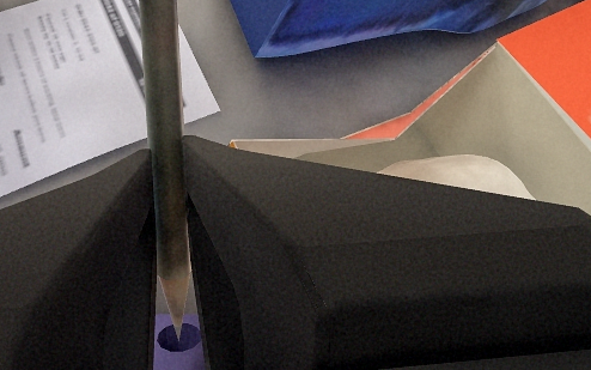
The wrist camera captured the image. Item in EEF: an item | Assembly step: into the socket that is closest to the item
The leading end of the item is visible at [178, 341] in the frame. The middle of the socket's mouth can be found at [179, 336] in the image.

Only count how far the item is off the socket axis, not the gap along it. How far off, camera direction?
3.4 mm too close to the camera.
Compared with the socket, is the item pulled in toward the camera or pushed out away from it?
Pulled in
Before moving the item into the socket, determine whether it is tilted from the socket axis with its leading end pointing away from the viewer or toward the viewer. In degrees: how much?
1.2° toward
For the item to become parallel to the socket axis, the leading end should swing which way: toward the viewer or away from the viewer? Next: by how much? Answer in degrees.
1.2° away
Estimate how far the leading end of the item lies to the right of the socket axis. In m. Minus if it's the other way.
-0.0002
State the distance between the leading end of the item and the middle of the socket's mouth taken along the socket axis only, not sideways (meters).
0.0011
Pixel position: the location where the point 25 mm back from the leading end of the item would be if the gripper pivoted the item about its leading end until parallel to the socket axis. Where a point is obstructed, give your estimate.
[171, 233]
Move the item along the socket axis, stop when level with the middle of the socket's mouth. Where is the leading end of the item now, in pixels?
[179, 346]
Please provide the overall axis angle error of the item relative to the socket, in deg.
1.2
